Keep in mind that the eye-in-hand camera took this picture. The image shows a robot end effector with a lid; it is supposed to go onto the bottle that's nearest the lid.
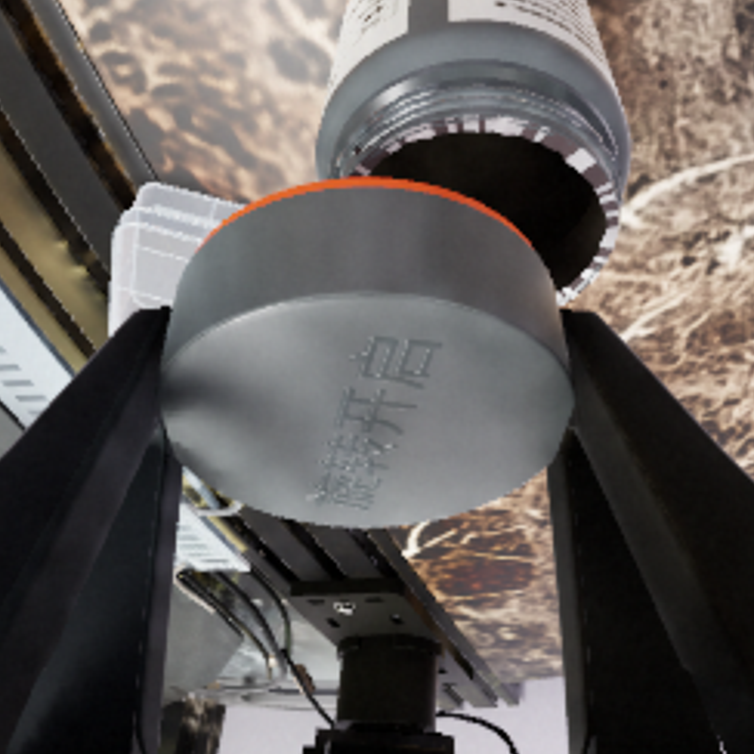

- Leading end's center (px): (365, 319)
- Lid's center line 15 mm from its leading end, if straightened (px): (354, 409)
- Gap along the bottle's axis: 17.1 mm
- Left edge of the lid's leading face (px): (184, 317)
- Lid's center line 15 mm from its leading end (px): (365, 409)
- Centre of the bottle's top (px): (476, 235)
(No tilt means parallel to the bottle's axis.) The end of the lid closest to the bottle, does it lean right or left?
It leans left.
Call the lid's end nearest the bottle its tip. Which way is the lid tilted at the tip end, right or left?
Left
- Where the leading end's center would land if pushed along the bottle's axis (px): (375, 234)
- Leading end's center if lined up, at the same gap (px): (478, 321)
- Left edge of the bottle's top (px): (329, 230)
